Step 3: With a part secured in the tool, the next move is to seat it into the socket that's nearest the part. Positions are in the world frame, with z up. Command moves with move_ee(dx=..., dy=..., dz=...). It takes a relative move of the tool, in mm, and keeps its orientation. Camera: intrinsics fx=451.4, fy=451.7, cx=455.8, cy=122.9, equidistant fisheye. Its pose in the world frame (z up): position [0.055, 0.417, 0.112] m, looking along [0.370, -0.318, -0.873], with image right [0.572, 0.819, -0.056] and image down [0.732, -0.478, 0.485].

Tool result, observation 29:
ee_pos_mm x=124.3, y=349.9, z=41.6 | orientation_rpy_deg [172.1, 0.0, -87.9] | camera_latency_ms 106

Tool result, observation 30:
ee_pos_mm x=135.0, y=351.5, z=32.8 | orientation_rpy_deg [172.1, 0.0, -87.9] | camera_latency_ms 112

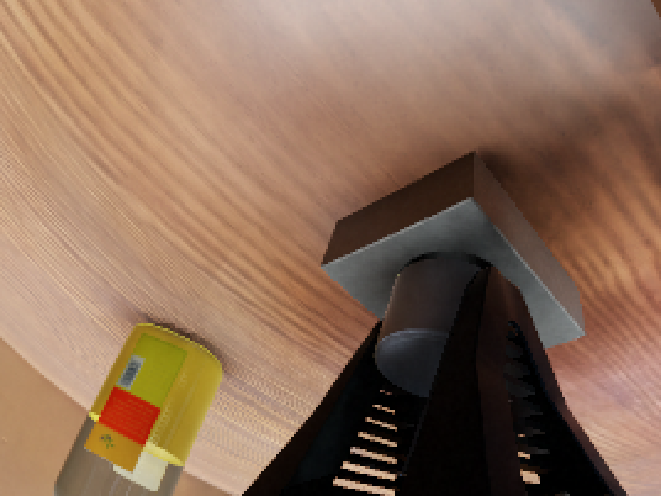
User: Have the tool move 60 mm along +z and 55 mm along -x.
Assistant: move_ee(dx=-55.0, dy=0.0, dz=60.0)

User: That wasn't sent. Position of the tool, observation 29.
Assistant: x=124.3, y=349.9, z=41.6
